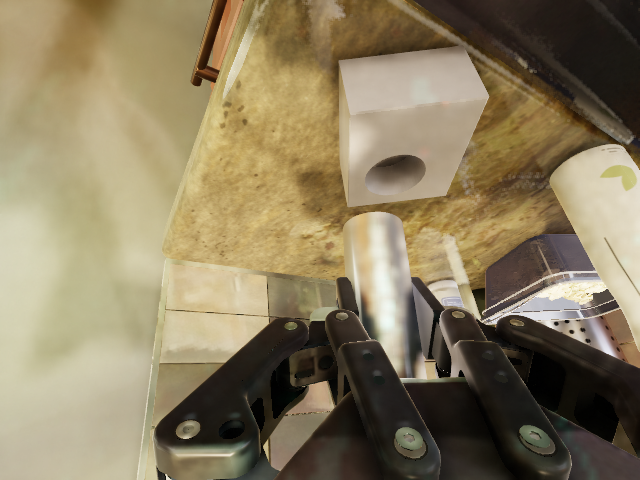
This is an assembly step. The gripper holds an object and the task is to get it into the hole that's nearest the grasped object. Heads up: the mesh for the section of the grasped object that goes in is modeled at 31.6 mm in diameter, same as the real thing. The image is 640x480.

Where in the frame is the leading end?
(372, 227)
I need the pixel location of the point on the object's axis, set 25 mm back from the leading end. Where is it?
(376, 271)
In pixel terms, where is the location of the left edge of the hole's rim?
(364, 184)
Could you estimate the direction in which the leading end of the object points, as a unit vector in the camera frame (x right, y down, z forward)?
[-0.02, -0.88, 0.48]
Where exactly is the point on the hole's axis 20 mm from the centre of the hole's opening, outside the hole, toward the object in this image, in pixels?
(402, 204)
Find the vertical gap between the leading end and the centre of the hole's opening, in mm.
34.7 mm
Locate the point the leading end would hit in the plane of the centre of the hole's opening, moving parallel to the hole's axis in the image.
(361, 176)
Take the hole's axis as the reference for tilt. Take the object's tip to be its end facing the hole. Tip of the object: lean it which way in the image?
Left
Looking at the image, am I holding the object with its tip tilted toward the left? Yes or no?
No
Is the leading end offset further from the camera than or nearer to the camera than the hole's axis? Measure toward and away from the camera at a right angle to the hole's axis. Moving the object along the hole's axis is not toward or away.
nearer
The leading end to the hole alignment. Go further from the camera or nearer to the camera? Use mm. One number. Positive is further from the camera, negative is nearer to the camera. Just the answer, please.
8.6
